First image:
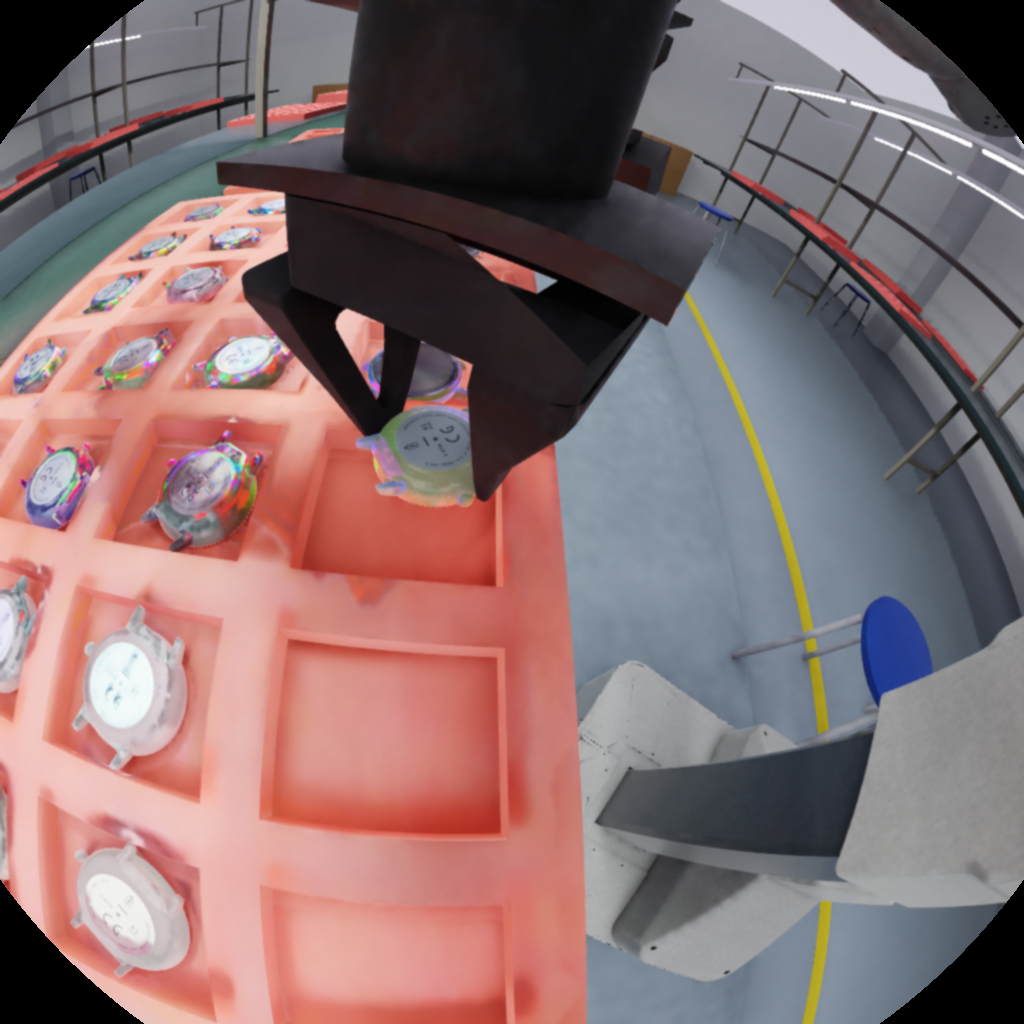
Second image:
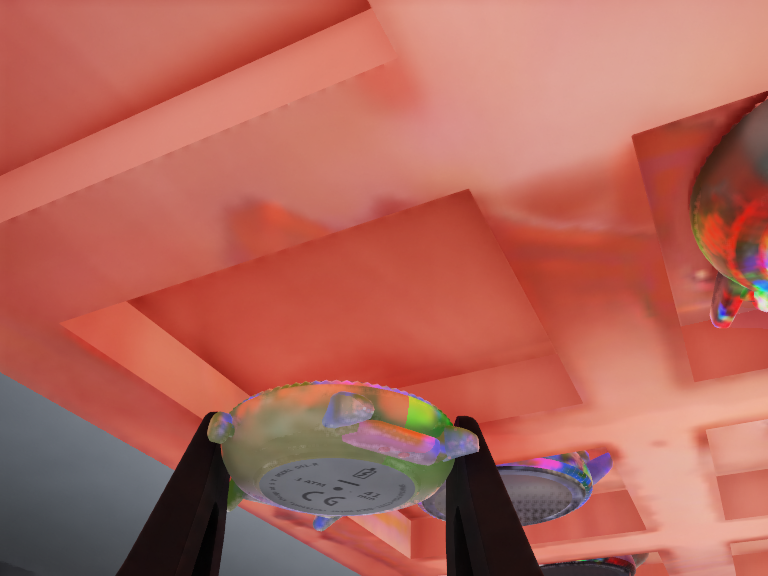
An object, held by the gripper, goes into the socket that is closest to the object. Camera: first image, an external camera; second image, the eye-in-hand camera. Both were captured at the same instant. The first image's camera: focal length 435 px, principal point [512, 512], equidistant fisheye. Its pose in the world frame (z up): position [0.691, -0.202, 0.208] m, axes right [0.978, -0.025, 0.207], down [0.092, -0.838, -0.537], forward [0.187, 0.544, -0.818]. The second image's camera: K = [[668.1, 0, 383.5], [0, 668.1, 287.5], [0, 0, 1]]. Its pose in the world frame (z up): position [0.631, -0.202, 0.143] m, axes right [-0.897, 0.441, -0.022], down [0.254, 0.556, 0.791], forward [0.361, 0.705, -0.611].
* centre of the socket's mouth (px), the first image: [404, 500]
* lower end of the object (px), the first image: [434, 459]
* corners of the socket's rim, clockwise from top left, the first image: [327, 428], [501, 445], [504, 588], [288, 568]
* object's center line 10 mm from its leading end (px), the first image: [436, 440]
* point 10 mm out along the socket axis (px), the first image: [404, 482]
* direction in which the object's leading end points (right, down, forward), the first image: [-0.19, 0.55, 0.81]
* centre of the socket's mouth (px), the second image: [340, 365]
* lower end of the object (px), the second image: [340, 431]
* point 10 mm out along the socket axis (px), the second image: [336, 420]
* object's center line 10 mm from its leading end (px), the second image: [337, 483]
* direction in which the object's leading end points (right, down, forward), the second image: [0.00, -0.80, 0.61]
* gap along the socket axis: 3.0 mm
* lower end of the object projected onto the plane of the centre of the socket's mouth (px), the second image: [341, 416]
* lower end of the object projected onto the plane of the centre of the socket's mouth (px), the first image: [433, 465]

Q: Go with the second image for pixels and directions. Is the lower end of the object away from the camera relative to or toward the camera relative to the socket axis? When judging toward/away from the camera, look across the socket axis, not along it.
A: away

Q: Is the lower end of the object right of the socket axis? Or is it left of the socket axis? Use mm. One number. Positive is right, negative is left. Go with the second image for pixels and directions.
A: 0.8

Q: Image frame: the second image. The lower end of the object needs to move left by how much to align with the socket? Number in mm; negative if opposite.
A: 0.8

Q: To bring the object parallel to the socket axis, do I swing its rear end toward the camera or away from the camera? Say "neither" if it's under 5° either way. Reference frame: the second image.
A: neither

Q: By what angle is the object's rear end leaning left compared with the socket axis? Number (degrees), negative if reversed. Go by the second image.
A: -1
